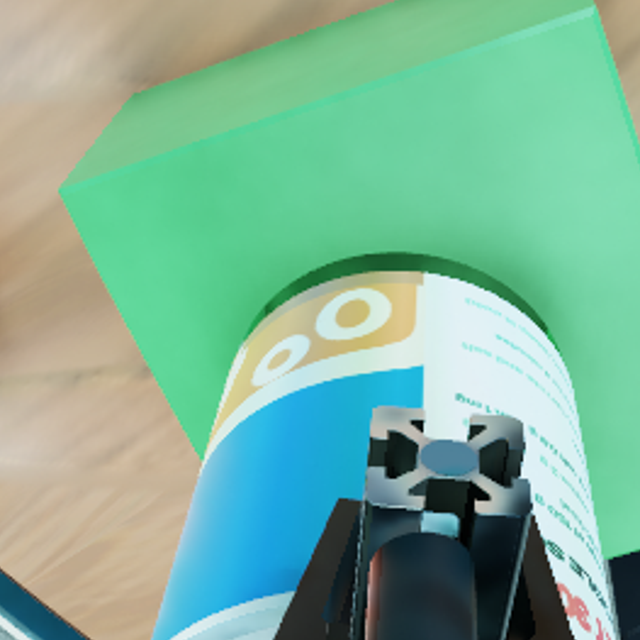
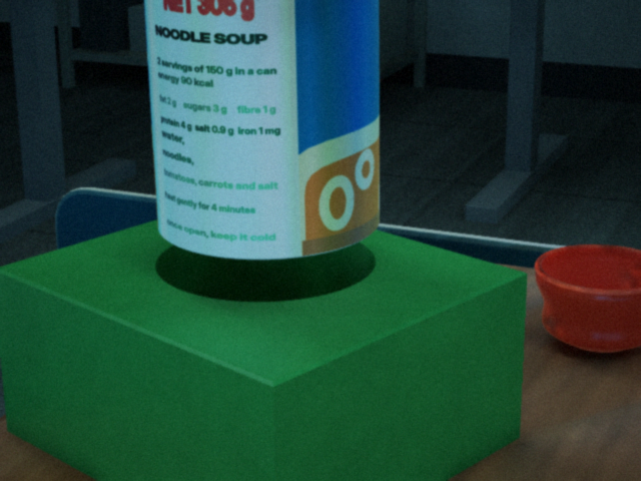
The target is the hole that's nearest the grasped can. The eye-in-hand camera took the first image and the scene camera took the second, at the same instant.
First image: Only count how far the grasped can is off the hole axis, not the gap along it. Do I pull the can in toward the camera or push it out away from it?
Push it out away from the camera, 4.2 mm.
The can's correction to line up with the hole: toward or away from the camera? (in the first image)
Away
